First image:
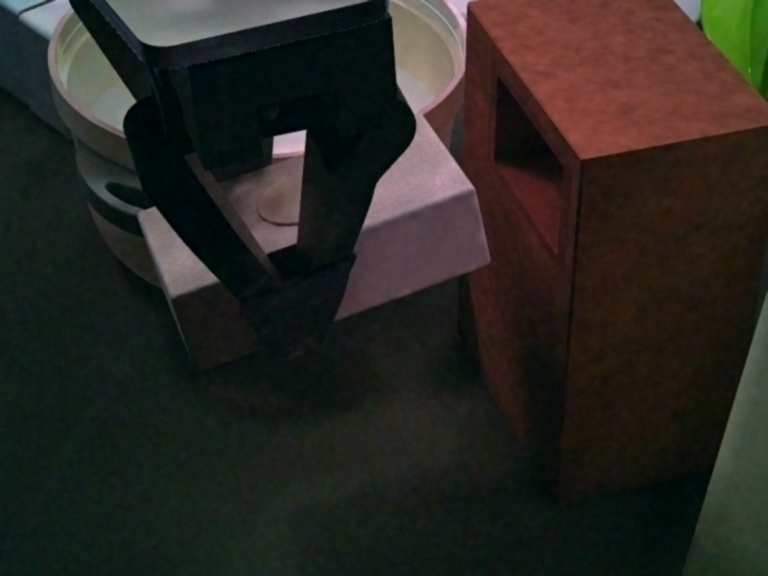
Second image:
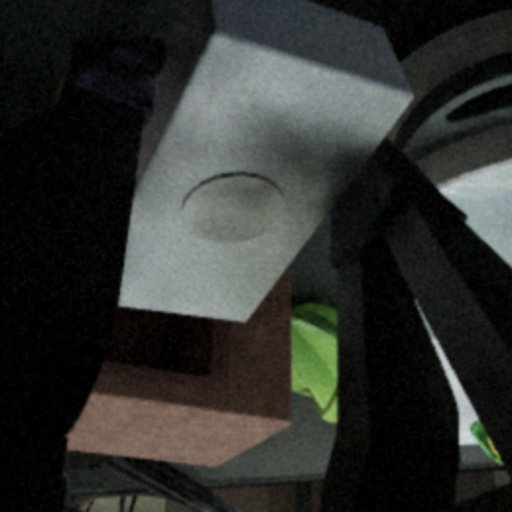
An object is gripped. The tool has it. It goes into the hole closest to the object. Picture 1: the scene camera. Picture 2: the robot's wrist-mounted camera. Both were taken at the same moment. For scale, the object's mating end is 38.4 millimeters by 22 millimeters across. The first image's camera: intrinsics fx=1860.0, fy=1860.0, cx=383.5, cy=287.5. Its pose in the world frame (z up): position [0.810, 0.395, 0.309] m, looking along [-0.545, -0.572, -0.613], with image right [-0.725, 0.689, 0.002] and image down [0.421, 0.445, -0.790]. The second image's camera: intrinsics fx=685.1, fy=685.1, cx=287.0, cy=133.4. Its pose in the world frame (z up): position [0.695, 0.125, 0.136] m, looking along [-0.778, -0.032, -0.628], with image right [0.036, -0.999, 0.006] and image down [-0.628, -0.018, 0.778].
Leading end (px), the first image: (456, 186)
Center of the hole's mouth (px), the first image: (527, 164)
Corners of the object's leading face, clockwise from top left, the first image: (420, 109), (476, 187), (492, 265), (437, 185)
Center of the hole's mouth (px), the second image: (135, 314)
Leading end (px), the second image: (165, 273)
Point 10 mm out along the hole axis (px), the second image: (148, 298)
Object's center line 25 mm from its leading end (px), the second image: (206, 203)
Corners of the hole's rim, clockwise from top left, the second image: (60, 250), (216, 284), (210, 378), (38, 349)
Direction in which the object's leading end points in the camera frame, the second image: [-0.44, 0.70, 0.56]
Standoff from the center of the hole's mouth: 17.1 mm
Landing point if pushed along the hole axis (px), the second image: (142, 302)
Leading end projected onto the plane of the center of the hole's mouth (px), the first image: (524, 173)
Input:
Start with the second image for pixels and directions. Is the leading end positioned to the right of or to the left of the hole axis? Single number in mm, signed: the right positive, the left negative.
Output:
1.2
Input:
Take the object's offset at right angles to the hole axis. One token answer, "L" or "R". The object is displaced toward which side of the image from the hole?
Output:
R
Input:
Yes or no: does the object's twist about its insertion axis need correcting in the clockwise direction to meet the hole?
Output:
Yes
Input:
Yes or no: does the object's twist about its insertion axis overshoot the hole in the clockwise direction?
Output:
No
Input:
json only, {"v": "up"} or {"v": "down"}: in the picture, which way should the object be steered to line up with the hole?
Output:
{"v": "down"}
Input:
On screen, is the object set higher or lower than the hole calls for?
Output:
higher
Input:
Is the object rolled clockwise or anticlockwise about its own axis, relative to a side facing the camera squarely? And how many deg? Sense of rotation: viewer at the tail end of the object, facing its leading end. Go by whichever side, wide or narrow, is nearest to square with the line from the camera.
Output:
26° anticlockwise
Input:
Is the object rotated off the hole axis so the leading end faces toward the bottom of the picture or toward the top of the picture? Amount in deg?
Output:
11° down
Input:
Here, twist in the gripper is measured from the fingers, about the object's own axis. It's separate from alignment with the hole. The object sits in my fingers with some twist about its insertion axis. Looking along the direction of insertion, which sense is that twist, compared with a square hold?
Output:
Counterclockwise
